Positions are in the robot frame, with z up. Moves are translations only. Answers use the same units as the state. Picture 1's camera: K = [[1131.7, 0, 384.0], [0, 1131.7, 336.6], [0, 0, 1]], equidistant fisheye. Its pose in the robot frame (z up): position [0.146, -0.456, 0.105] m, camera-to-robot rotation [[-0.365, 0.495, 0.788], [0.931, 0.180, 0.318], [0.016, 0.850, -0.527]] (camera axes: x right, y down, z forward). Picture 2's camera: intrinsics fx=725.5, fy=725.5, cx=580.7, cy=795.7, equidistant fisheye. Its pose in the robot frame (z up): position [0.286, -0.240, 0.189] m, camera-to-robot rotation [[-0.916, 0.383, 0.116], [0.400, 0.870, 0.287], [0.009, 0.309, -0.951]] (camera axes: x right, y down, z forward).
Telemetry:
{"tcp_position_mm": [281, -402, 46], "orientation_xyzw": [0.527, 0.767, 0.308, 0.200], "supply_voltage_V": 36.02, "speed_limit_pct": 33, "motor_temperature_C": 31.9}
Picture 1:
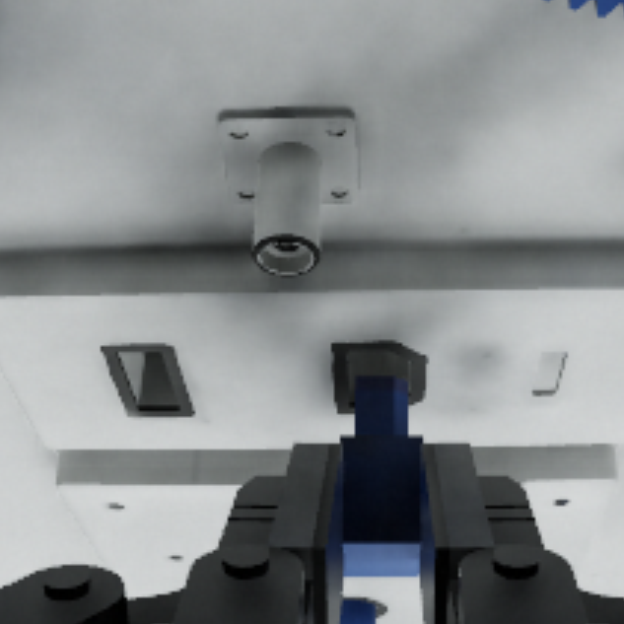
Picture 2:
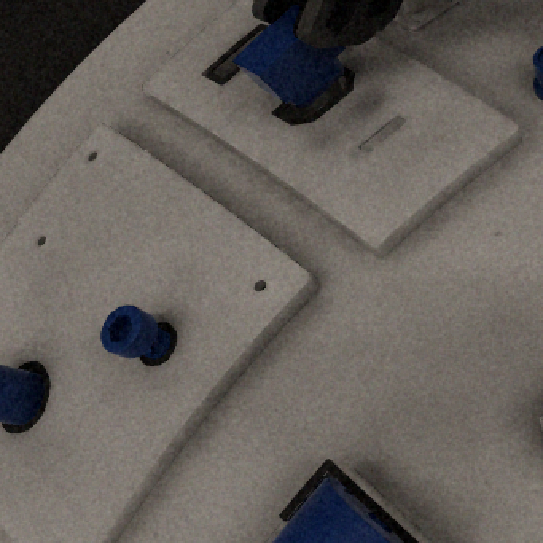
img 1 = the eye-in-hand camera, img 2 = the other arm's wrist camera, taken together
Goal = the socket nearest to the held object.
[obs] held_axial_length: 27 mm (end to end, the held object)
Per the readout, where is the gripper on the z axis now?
46 mm
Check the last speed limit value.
33%
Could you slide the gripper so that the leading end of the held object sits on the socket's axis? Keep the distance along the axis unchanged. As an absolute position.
[283, -402, 46]
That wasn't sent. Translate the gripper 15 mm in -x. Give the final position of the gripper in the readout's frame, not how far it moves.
[266, -402, 46]
